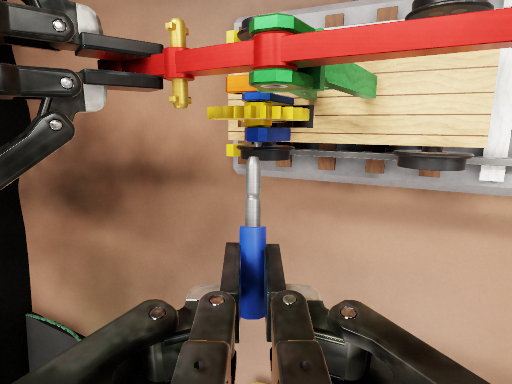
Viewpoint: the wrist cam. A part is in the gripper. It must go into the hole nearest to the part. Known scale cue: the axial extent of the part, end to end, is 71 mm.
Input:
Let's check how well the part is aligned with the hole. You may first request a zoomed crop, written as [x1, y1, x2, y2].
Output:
[190, 40, 370, 220]
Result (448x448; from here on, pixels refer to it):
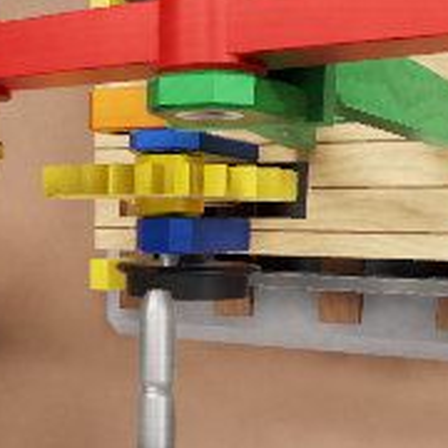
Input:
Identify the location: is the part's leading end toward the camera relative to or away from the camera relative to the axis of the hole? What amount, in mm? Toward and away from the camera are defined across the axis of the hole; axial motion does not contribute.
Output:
Can't tell exactly from this view: somewhere between 4 mm toward and 11 mm away. I'd look again from closer, or from another side.
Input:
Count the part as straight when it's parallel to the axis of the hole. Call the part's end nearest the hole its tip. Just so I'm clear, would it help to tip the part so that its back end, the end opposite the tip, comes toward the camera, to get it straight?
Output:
No
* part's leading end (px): [158, 291]
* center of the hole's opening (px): [209, 114]
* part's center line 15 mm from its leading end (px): [157, 373]
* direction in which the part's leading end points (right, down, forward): [0.01, -1.00, 0.02]
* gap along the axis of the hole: 31 mm
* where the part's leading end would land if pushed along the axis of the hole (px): [159, 114]
